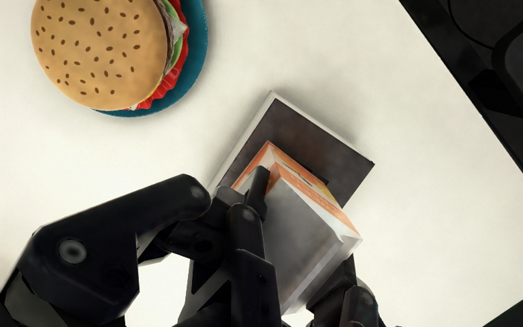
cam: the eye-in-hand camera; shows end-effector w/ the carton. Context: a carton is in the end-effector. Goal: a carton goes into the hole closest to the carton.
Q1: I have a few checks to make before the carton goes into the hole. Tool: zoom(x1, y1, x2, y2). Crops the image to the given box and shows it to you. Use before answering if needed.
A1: zoom(100, 7, 420, 327)
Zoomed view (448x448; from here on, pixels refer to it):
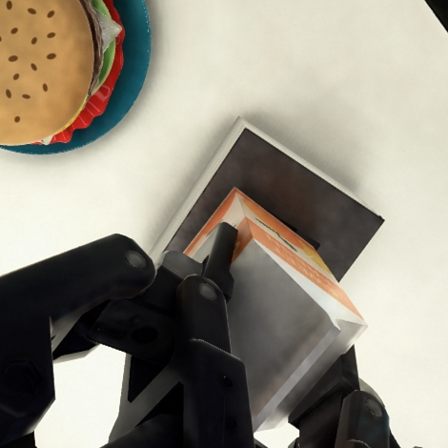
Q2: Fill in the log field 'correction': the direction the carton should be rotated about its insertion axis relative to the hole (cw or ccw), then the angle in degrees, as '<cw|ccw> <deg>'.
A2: ccw 4.6
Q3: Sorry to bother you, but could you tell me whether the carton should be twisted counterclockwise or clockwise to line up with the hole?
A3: Counterclockwise
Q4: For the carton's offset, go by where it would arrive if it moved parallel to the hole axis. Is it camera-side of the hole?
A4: Yes.
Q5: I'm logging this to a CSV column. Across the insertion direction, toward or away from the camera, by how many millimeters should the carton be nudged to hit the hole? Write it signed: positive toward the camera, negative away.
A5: -3.3
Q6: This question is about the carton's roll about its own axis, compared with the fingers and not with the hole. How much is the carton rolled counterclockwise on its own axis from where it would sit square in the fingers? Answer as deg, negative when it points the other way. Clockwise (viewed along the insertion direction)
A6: -0.7
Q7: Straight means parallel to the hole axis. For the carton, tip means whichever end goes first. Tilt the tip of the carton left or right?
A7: Right
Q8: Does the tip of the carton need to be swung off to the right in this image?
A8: Yes.
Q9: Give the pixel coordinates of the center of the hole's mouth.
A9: (250, 257)
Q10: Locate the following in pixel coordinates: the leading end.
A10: (244, 254)
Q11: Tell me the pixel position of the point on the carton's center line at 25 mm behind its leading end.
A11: (251, 274)
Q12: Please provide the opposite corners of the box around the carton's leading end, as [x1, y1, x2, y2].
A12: [175, 186, 313, 318]
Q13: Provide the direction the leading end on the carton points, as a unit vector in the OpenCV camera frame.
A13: [-0.06, -0.22, 0.97]
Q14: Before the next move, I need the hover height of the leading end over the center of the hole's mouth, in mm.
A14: 4.5
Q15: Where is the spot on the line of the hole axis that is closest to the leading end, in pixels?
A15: (251, 261)
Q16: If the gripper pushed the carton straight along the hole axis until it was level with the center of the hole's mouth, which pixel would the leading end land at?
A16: (244, 250)
